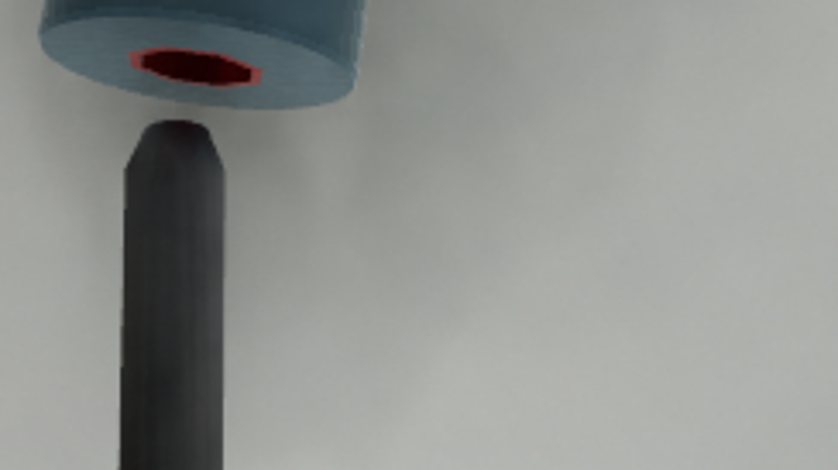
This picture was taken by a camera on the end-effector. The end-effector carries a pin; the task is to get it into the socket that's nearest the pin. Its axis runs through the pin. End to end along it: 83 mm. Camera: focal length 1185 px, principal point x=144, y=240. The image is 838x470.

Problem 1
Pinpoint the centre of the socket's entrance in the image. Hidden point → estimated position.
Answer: x=195, y=68
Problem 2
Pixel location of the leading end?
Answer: x=176, y=127
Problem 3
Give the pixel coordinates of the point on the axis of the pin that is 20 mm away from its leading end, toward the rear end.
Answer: x=172, y=373
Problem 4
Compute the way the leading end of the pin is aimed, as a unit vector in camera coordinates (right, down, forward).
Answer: [0.02, -0.99, 0.16]
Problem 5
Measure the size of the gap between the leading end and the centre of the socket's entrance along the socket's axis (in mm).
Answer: 4.1 mm
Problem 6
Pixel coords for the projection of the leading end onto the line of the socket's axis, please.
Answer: x=188, y=118
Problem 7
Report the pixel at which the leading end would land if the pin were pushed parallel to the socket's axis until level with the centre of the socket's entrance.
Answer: x=183, y=78
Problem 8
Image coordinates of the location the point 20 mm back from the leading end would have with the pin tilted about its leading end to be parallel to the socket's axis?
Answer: x=139, y=370
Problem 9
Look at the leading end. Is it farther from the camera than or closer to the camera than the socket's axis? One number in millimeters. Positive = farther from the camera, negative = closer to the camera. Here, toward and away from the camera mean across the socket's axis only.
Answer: 3.8
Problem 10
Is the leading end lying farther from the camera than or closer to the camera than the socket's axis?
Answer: farther
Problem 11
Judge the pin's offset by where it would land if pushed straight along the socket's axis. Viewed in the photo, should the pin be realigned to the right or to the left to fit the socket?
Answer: Right
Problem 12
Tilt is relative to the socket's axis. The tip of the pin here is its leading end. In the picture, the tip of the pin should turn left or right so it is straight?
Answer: right
